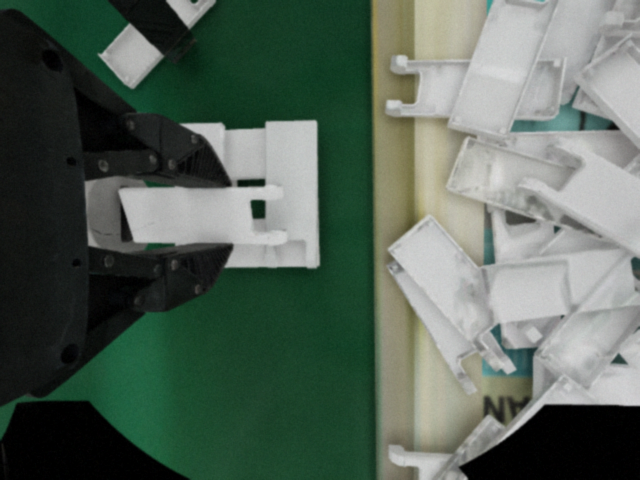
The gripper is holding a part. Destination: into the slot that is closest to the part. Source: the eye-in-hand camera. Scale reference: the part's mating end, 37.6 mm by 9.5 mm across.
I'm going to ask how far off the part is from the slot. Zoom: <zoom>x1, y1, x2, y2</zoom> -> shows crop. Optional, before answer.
<zoom>90, 70, 320, 300</zoom>
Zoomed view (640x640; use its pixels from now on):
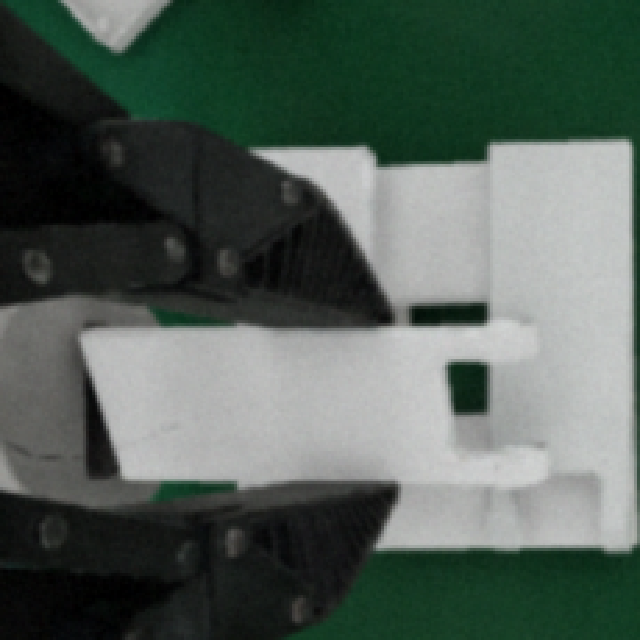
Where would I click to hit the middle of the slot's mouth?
(101, 400)
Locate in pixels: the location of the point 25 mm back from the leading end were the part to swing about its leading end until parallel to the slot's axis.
(208, 405)
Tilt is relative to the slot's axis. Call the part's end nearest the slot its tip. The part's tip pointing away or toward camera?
away
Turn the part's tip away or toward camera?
toward
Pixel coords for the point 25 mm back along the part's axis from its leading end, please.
(206, 405)
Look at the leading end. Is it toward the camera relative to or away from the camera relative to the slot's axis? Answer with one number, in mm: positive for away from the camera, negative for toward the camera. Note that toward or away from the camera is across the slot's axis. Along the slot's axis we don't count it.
0
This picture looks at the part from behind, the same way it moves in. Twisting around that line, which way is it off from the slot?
Counterclockwise.
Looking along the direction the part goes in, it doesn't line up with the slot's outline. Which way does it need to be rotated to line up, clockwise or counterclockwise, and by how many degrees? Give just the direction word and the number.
clockwise 21
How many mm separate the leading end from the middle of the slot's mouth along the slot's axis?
3 mm
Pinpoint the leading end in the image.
(111, 404)
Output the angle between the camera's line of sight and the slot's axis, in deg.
51°
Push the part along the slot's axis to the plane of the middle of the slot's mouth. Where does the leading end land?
(101, 404)
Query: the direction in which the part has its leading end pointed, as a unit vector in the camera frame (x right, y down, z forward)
[-0.99, -0.02, 0.12]
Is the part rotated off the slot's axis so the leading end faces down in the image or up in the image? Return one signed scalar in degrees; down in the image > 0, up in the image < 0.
0
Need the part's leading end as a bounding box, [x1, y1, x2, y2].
[74, 328, 143, 479]
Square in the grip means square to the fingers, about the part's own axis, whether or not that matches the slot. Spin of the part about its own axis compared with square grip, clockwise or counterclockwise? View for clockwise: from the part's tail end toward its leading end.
Counterclockwise
